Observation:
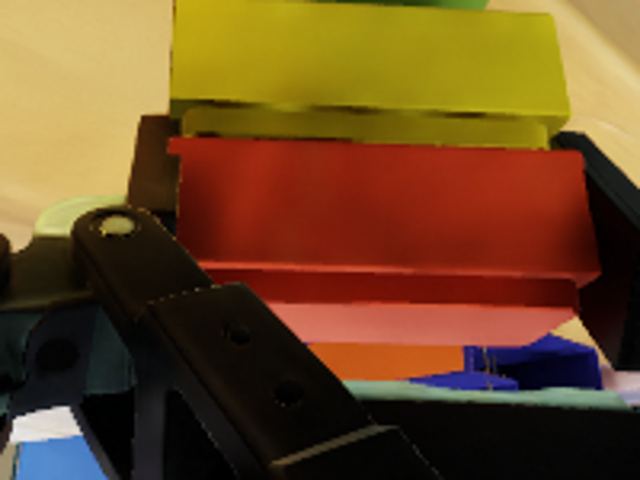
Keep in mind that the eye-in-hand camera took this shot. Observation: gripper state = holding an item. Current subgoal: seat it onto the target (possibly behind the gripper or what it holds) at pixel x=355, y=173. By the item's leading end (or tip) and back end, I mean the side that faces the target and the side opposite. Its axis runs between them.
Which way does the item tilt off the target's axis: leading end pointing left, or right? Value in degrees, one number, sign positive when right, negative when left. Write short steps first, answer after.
Leading end at [357, 178]
20 mm back along its center line: [366, 300]
If it were straight, that would be at [364, 299]
The difference has a component of 1.6 px right
At about 6.48 px/mm, that's 1.6 / 6.48 = 0.2 mm
Its back end leans asin(0.2 / 20) = 1° that way, so its leading end points left
So: -1

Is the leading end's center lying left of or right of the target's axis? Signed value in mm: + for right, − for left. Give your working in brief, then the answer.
Leading end at [357, 178], target at [355, 173]
Gap along the axis ≈ 0.9 mm
Pushed straight on, it lands at [357, 173]
Its miss has a component of 1.9 px right
Scale that way ≈ 6.03 px/mm
Offset = 1.9 / 6.03 = 0.3 mm
So: 0.3

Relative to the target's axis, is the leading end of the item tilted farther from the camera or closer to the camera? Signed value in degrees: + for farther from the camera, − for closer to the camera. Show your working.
If it were straight, the item would be seen about 69° from end-on
It's seen about 70° from end-on
Its back end leans 70 - 69 = 1° farther from the camera, so its leading end points closer to the camera
So: -1

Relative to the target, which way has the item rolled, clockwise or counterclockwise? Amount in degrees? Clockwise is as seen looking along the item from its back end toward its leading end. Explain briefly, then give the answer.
Across its leading end, its midline runs from [166, 172] to [545, 184]
Matched to the target, that would run from [166, 172] to [546, 184]
So it's rolled about 0°
So: 0 degrees

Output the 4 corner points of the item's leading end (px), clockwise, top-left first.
[168, 135], [582, 149], [514, 214], [165, 203]

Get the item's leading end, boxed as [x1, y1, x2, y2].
[165, 135, 582, 214]

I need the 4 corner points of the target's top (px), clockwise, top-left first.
[182, 132], [558, 150], [504, 208], [178, 193]

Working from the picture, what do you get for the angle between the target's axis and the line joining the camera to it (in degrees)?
69

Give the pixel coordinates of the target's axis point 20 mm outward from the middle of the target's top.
[362, 294]

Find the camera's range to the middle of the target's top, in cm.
16.5 cm

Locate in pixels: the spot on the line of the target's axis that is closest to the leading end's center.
[355, 178]
